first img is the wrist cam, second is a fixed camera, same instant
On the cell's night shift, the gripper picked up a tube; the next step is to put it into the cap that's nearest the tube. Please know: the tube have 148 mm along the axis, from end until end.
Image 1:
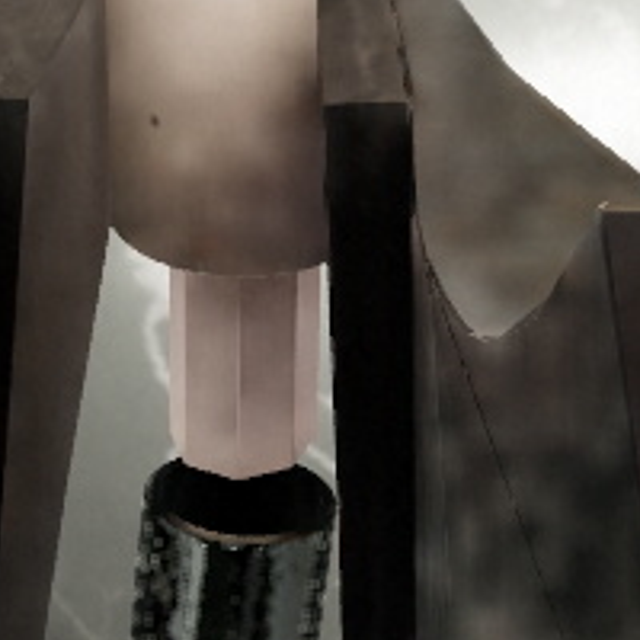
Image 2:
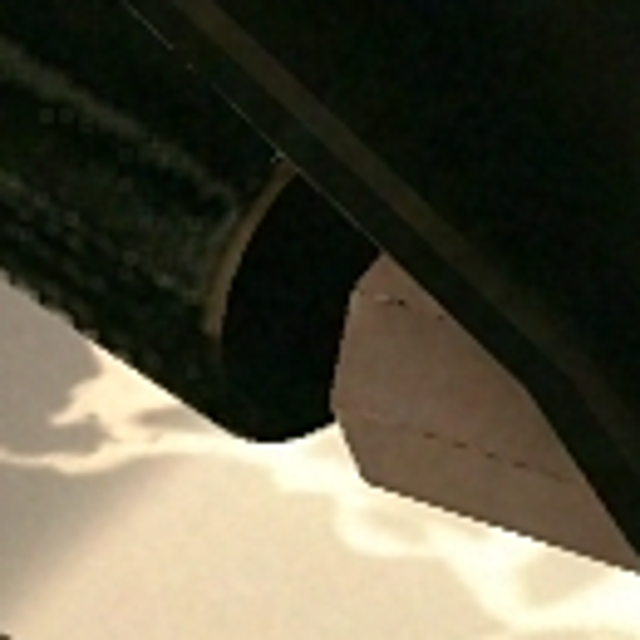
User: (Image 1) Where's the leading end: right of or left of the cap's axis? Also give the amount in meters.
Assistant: 0.0004 m left
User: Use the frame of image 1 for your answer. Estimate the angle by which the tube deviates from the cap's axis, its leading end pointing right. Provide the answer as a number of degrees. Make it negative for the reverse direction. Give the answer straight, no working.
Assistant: +5
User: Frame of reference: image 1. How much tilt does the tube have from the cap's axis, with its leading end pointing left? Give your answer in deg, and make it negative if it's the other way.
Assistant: -5
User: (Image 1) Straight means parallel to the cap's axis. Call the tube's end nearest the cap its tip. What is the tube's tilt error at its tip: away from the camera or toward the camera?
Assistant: The tip is off by 11° away from the camera.
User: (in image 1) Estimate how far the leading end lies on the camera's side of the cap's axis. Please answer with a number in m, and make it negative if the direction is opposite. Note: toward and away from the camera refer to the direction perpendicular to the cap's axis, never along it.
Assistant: -0.0016
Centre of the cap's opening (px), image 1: [241, 494]
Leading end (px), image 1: [243, 432]
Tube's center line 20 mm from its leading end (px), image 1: [245, 235]
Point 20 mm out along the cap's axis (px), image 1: [266, 279]
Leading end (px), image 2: [426, 346]
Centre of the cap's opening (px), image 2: [340, 270]
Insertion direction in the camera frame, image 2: [-0.67, -0.44, 0.60]
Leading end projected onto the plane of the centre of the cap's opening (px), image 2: [344, 297]
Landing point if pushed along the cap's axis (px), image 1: [237, 485]
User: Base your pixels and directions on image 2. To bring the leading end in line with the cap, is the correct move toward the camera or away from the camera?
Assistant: Toward
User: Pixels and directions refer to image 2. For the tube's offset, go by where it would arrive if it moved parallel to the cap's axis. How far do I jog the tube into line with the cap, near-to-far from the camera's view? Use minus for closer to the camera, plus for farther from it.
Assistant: -1.4 mm
